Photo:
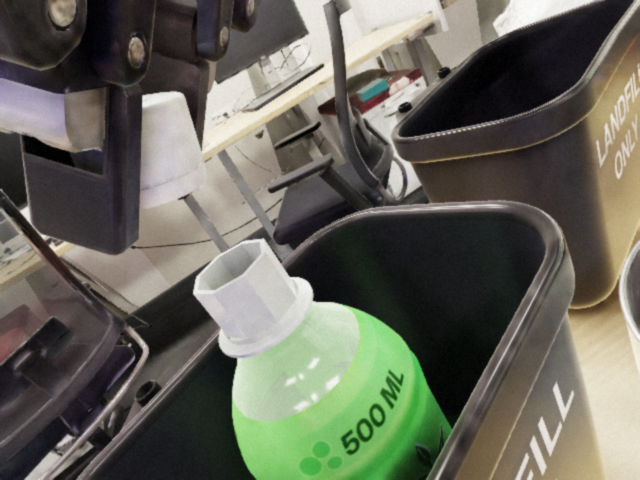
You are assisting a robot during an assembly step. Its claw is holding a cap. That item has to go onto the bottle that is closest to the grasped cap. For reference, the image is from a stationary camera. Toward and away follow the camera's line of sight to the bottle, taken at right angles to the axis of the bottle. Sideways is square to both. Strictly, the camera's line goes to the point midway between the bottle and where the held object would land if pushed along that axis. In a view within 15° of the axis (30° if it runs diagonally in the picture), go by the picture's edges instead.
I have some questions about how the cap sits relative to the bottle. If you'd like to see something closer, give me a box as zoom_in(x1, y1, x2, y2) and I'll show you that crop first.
zoom_in(40, 40, 370, 370)
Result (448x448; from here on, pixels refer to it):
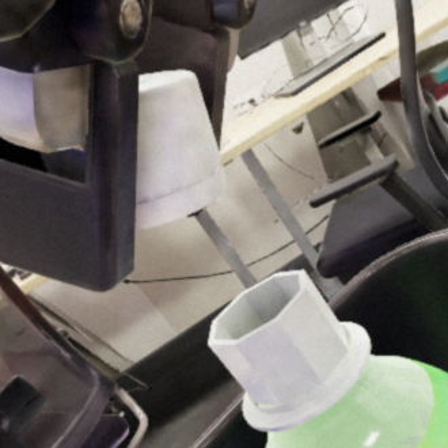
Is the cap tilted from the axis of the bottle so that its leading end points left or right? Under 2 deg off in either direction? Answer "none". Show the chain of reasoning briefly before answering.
Leading end at [148, 203]
10 mm back along its center line: [129, 150]
If it were straight, that would be at [112, 156]
The difference has a component of 17.2 px right
At about 5.83 px/mm, that's 17.2 / 5.83 = 3.0 mm
Its upper end leans asin(3.0 / 10) = 17° that way, so its leading end points left
Final answer: left
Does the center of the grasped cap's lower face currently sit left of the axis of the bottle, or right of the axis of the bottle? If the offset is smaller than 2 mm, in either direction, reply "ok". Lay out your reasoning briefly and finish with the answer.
Leading end at [148, 203], bottle at [257, 305]
Gap along the axis ≈ 28.5 mm
Pushed straight on, it lands at [236, 318]
Its miss has a component of 24.5 px left
Scale that way ≈ 5.0 px/mm
Offset = 24.5 / 5.0 = 4.9 mm
Final answer: left
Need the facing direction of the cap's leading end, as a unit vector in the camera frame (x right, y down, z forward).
[0.15, 0.88, 0.46]
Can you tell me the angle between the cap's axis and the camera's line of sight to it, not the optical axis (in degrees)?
74 deg
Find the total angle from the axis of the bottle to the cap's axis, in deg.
19 deg
